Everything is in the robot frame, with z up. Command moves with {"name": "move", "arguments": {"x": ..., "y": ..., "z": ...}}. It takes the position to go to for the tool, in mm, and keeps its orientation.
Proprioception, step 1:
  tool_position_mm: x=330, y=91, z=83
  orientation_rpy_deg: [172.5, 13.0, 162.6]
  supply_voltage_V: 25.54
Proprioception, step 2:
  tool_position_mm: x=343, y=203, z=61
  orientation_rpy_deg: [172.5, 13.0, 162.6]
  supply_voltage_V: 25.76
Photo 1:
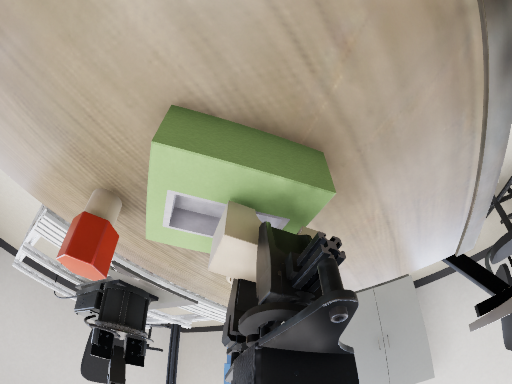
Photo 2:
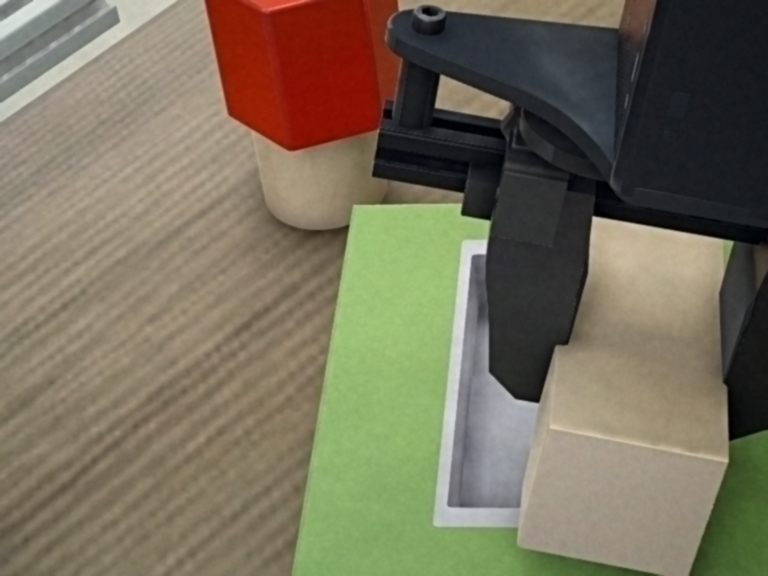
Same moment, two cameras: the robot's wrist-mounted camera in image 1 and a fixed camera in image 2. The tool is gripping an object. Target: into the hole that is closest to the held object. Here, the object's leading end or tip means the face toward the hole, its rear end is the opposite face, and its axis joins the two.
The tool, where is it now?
x=343, y=203, z=61
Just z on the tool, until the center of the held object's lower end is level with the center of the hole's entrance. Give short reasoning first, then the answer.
Now at x=343, y=203, z=61
Move by x=0, y=0, z=-10
x: 343 + 0 = 343
y: 203 + 0 = 203
z: 61 - 10 = 51
Answer: {"name": "move", "arguments": {"x": 343, "y": 203, "z": 51}}
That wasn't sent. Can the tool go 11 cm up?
{"name": "move", "arguments": {"x": 343, "y": 203, "z": 171}}
